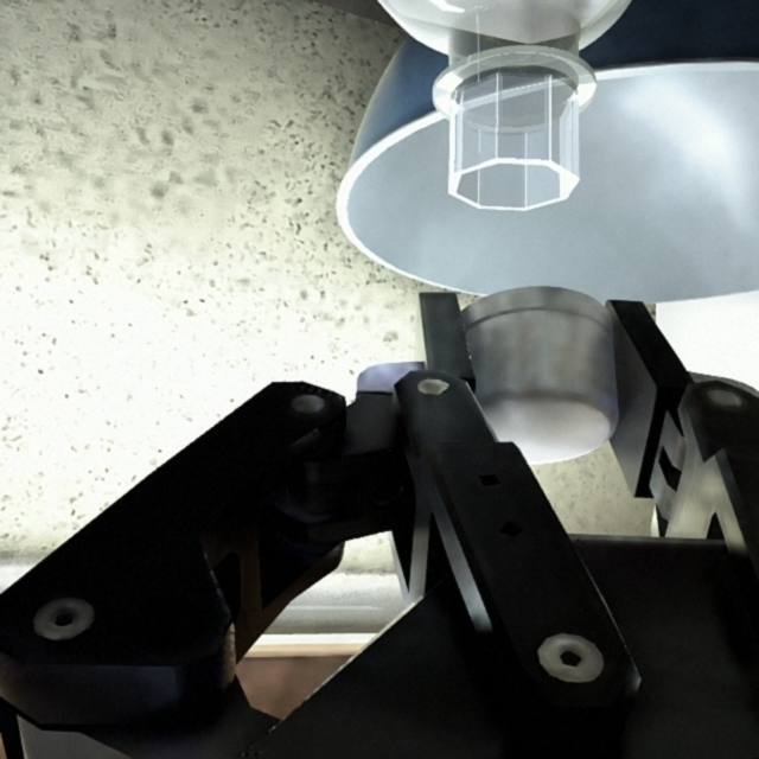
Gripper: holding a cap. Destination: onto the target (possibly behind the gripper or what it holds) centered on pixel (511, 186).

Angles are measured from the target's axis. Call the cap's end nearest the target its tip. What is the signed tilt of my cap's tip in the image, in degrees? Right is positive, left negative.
-3°

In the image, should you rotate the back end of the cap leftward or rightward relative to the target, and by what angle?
Leftward, 3°

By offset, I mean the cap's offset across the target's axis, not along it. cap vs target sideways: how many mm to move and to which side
4 mm, left

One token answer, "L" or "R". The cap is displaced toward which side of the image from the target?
R

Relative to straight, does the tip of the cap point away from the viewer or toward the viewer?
away

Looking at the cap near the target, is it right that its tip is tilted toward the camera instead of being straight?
No

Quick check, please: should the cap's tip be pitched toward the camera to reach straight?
Yes
